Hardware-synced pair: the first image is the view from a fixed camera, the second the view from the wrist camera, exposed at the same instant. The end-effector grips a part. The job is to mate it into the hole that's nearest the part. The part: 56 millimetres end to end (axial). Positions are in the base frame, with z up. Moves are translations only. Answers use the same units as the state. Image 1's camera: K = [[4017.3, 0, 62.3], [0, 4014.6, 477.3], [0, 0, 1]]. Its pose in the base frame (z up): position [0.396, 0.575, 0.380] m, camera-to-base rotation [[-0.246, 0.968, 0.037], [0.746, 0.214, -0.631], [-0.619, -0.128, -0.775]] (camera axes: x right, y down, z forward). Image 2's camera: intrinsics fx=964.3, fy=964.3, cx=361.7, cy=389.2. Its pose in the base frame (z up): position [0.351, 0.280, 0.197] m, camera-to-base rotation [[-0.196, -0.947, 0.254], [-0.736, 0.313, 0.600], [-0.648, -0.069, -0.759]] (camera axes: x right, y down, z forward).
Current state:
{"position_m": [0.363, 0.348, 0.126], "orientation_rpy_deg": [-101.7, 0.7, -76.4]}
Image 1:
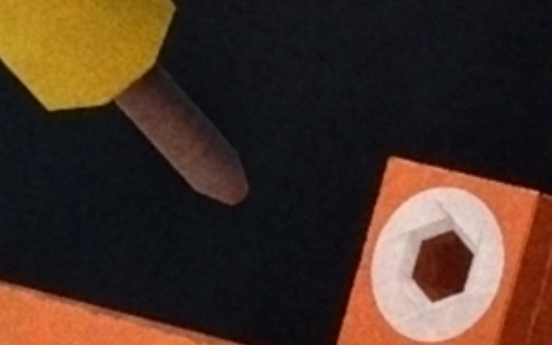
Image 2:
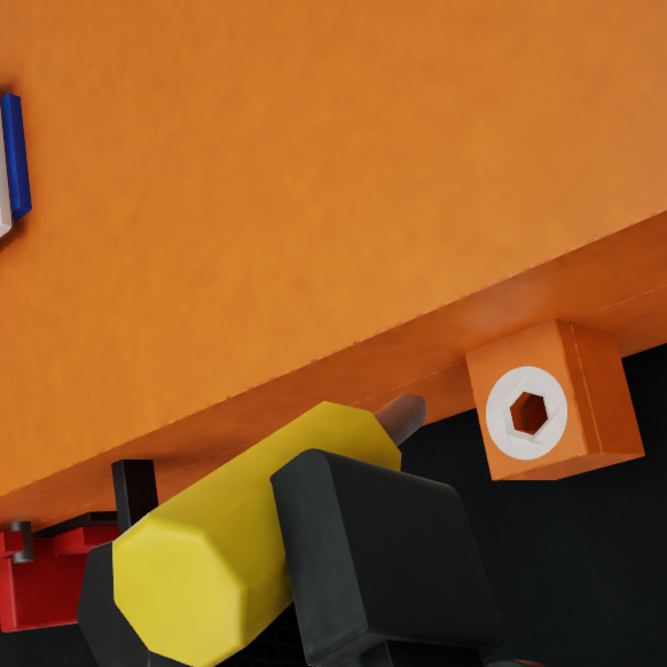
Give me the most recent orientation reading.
[-101.7, 0.7, -76.4]
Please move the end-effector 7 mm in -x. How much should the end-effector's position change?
[-0.007, 0.000, 0.000]
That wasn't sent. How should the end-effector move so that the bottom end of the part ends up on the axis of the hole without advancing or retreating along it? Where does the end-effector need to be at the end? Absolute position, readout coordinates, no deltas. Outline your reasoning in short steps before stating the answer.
Now at [0.363, 0.348, 0.126]
Move by [0.001, 0.002, 0.000]
x: 0.363 + 0.001 = 0.364
y: 0.348 + 0.002 = 0.350
z: 0.126 + 0.000 = 0.126
Answer: [0.364, 0.350, 0.126]
